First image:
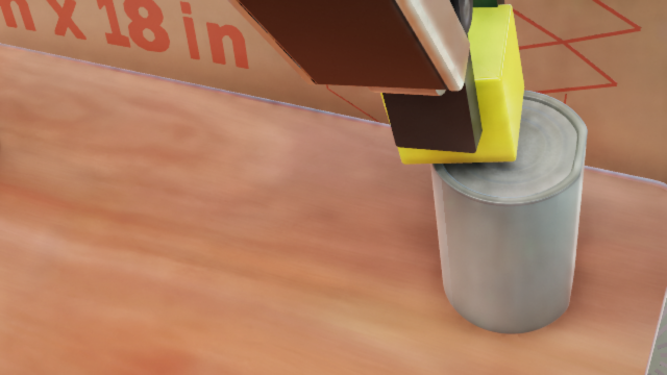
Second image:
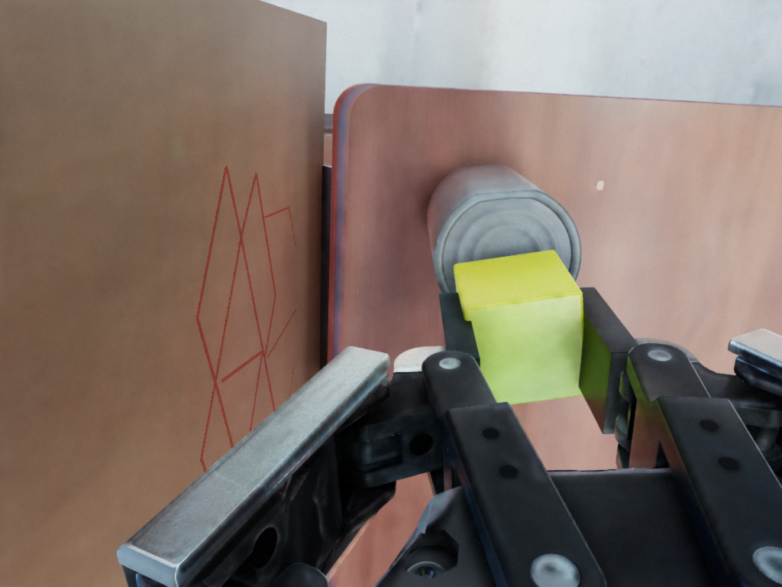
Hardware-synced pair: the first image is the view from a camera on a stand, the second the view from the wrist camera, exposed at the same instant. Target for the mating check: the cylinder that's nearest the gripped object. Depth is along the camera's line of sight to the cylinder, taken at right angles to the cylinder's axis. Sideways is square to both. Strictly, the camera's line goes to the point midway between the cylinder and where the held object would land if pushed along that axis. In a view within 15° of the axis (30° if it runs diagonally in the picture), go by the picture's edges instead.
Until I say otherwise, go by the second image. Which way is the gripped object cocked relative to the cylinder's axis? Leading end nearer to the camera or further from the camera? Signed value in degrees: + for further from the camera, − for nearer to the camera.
-7
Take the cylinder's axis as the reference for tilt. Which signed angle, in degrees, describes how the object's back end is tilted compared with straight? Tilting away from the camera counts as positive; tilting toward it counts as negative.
+7°
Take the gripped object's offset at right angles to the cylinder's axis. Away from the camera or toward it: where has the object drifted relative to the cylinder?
Away from it
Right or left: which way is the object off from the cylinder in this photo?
It's off to the left.
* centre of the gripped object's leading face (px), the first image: [464, 125]
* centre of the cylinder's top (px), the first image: [508, 144]
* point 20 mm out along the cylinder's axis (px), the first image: [508, 90]
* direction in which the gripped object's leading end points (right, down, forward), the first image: [0.27, 0.66, 0.70]
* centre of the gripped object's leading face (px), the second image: [507, 303]
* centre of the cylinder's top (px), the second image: [507, 259]
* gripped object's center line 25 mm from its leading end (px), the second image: [524, 346]
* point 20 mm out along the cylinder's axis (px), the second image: [519, 278]
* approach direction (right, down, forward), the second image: [0.02, -0.31, 0.95]
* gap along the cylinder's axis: 4.8 mm
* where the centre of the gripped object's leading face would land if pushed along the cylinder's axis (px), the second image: [505, 298]
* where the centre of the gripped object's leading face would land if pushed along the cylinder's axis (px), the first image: [465, 137]
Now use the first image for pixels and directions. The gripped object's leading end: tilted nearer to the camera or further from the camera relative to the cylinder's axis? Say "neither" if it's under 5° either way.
neither
